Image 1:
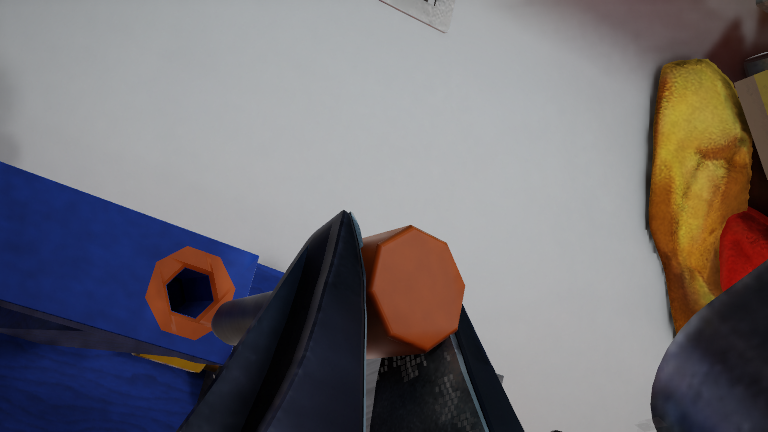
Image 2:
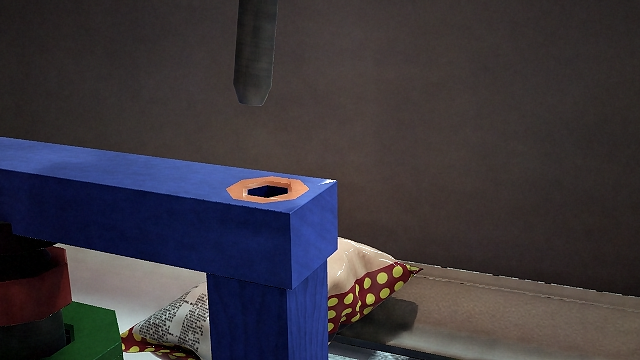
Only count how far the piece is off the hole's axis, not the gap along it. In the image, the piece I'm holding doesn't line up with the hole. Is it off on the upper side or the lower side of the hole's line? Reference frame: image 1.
lower

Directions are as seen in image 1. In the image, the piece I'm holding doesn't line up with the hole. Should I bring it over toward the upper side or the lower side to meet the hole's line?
upper

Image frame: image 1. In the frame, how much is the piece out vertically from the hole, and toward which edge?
7.8 mm, toward the bottom edge

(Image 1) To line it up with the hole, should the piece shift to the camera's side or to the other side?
the other side

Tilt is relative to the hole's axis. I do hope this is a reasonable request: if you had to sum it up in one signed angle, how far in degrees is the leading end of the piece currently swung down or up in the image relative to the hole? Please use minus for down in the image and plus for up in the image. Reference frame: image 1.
-5°

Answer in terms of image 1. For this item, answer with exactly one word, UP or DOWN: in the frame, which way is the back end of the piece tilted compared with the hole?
UP

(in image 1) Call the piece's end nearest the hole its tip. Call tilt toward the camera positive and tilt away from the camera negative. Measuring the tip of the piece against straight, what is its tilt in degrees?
+6°
